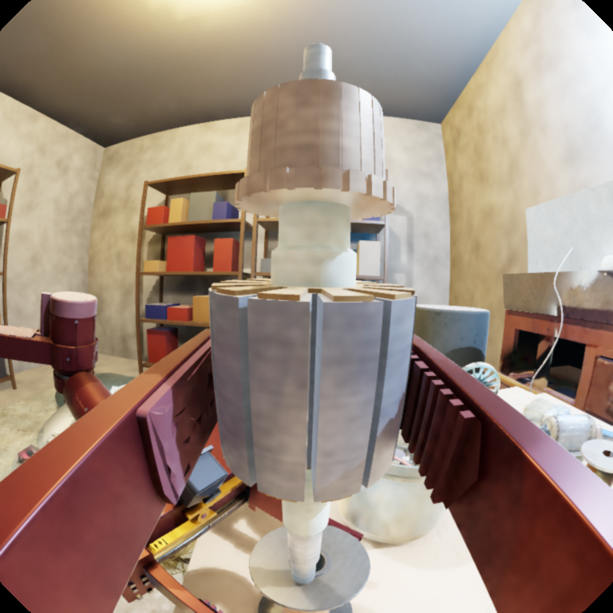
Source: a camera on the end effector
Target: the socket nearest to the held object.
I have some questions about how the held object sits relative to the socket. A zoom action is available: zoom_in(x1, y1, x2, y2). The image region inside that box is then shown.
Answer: zoom_in(250, 493, 370, 613)
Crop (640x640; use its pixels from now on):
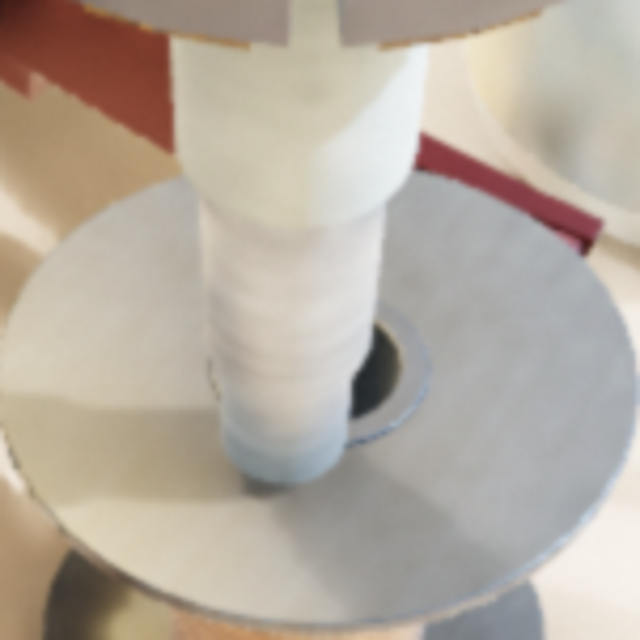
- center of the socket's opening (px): x=319, y=363
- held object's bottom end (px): x=283, y=440
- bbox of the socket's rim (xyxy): [238, 306, 400, 423]
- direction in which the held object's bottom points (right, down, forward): [-0.02, 0.99, 0.15]
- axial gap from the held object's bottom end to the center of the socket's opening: 1 mm
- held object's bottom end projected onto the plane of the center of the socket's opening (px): x=283, y=448

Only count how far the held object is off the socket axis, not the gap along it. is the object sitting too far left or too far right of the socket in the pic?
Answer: too far left

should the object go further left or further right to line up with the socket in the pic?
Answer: further right

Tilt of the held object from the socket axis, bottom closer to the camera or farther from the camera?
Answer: farther

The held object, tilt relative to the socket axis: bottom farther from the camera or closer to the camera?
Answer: farther

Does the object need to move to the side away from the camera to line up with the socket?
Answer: Yes

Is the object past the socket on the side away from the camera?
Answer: No
